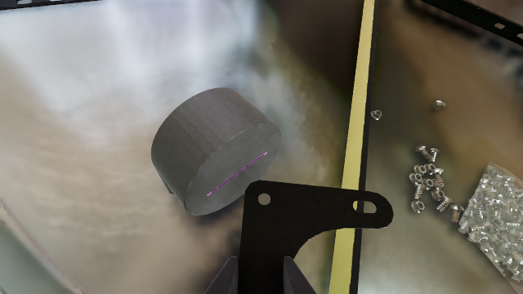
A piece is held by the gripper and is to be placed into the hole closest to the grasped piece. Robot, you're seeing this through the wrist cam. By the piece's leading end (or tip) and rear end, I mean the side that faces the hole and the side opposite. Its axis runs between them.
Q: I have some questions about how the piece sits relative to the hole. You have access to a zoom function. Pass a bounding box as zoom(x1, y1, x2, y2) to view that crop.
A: zoom(130, 64, 360, 294)
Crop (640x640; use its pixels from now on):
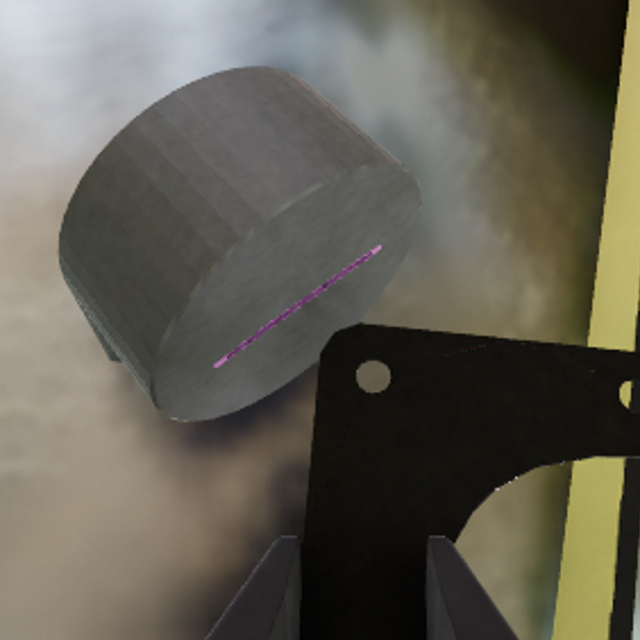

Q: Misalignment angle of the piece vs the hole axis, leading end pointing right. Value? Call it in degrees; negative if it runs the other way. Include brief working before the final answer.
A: Leading end at (334, 332)
50 mm back along its center line: (530, 552)
If it were straight, that would be at (535, 547)
The difference has a component of 6.7 px left
At about 6.31 px/mm, that's 6.7 / 6.31 = 1.1 mm
Its rear end leans asin(1.1 / 50) = 1° that way, so its leading end points right
Final answer: +1

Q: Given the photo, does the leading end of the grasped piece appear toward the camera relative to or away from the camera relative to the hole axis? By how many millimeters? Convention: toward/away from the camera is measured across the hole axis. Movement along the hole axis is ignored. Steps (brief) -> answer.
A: Leading end at (334, 332), hole at (303, 301)
Gap along the axis ≈ 9.3 mm
Pushed straight in, it lands at (304, 299)
Its miss has a component of 1.0 px toward the camera
Scale that way ≈ 2.01 px/mm
Offset = 1.0 / 2.01 = 0.5 mm
Final answer: toward, 0.5 mm

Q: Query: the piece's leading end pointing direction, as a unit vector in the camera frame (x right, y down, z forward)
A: [-0.65, -0.64, 0.40]

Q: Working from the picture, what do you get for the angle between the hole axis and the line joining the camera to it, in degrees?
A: 67 deg

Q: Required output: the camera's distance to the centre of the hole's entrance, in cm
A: 13.2 cm
